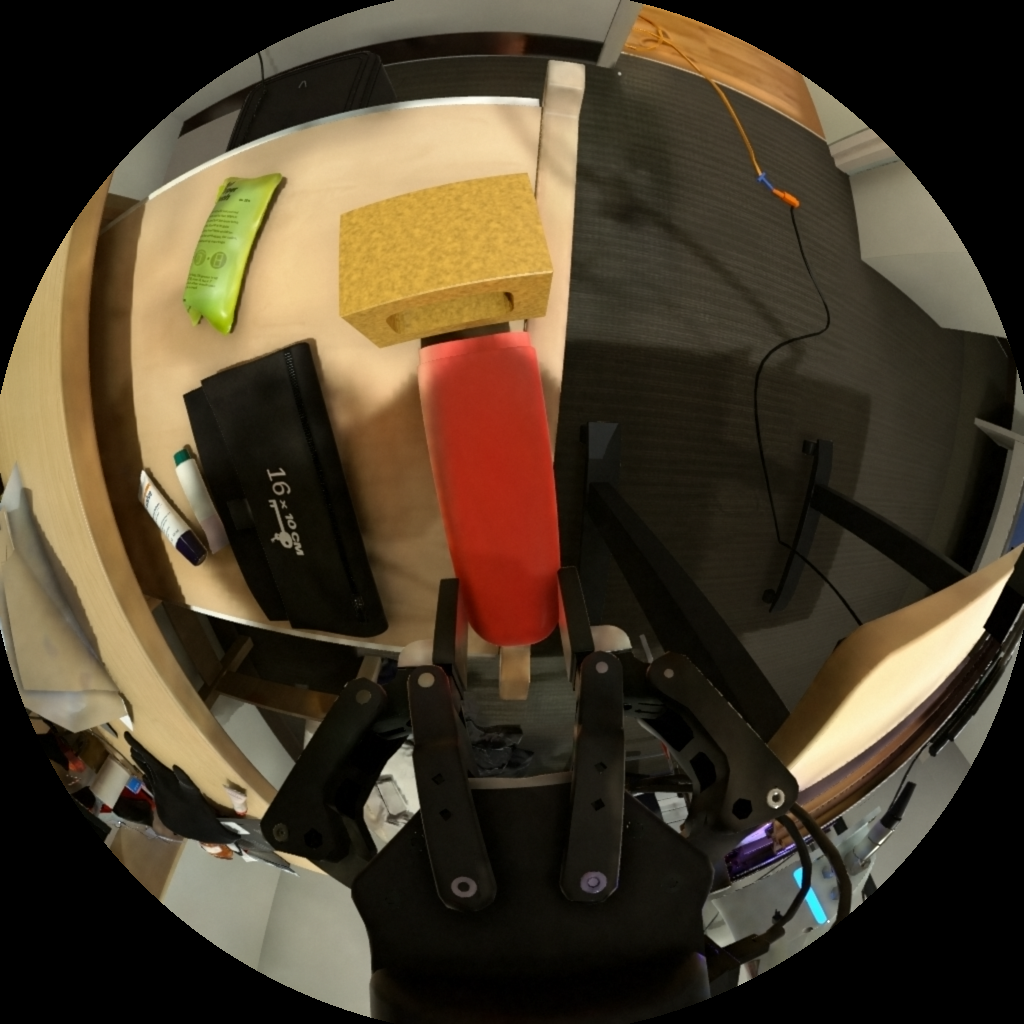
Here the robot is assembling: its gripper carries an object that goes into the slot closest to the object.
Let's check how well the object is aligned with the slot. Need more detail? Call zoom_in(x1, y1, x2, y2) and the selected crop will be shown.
zoom_in(280, 220, 760, 700)
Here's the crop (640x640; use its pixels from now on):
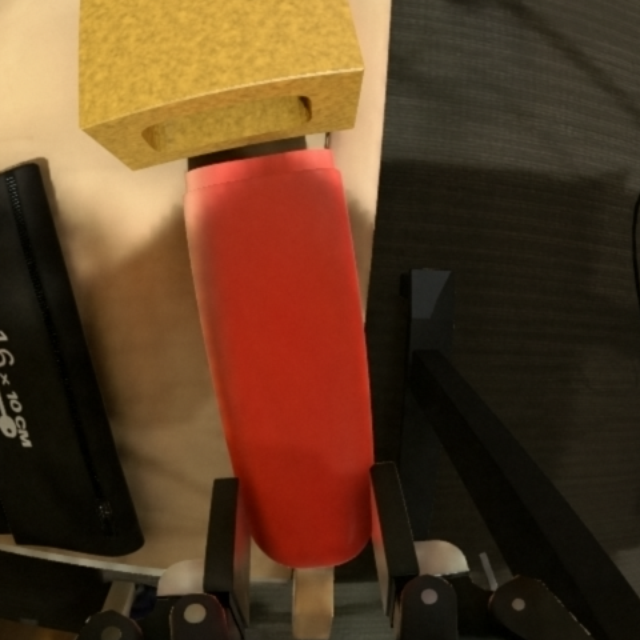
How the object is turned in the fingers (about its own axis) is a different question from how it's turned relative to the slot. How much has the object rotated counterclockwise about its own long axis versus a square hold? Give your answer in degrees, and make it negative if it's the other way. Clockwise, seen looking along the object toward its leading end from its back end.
1
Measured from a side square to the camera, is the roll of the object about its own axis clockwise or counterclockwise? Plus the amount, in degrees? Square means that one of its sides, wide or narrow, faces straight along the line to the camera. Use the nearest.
counterclockwise, 4°
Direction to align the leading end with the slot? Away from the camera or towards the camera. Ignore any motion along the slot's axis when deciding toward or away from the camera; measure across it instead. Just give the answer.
towards
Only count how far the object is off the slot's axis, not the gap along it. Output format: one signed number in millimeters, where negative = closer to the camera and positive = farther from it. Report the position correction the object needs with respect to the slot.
-7.6
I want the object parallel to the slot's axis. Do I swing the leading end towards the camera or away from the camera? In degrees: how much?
0°
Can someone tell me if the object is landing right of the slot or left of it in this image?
It's landing right of it.
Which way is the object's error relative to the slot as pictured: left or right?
Right
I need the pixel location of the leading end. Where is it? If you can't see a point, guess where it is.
(259, 167)
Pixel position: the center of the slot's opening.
(227, 124)
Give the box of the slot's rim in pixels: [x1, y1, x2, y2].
[142, 95, 311, 151]
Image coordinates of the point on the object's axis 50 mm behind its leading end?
(284, 339)
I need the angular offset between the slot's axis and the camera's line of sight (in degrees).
64°
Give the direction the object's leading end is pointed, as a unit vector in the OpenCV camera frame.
[-0.15, -0.98, -0.11]
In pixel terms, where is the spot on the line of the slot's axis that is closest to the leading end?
(232, 162)
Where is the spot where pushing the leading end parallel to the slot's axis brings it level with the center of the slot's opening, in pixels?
(253, 131)
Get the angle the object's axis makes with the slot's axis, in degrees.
1°
